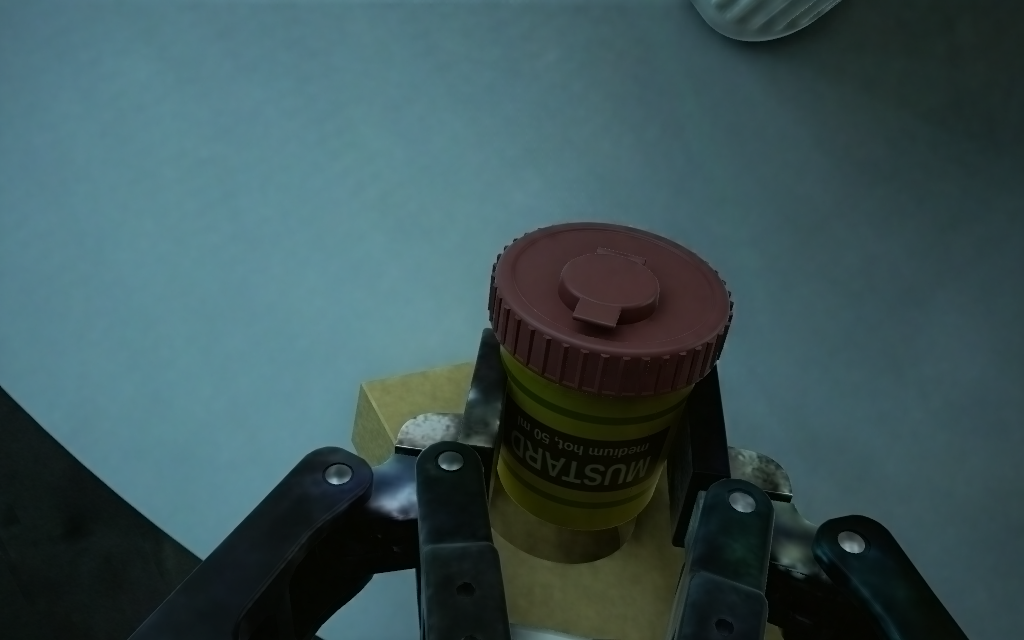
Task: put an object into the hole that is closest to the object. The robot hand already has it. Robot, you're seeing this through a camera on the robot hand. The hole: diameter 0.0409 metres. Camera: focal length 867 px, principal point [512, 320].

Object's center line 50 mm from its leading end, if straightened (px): [642, 308]
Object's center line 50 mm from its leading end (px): [609, 298]
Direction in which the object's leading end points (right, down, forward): [-0.10, 0.80, 0.59]
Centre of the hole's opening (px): [555, 491]
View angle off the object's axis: 45°
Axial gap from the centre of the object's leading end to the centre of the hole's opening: 6.9 mm
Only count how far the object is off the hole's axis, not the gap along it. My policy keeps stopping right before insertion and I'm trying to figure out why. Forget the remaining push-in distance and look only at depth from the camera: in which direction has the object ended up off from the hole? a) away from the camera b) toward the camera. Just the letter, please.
a
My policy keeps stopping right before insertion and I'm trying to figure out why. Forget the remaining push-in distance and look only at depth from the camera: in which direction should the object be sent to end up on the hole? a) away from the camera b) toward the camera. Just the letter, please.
b
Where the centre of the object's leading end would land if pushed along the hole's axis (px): [567, 488]
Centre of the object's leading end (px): [575, 470]
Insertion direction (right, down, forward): [-0.23, 0.76, 0.61]
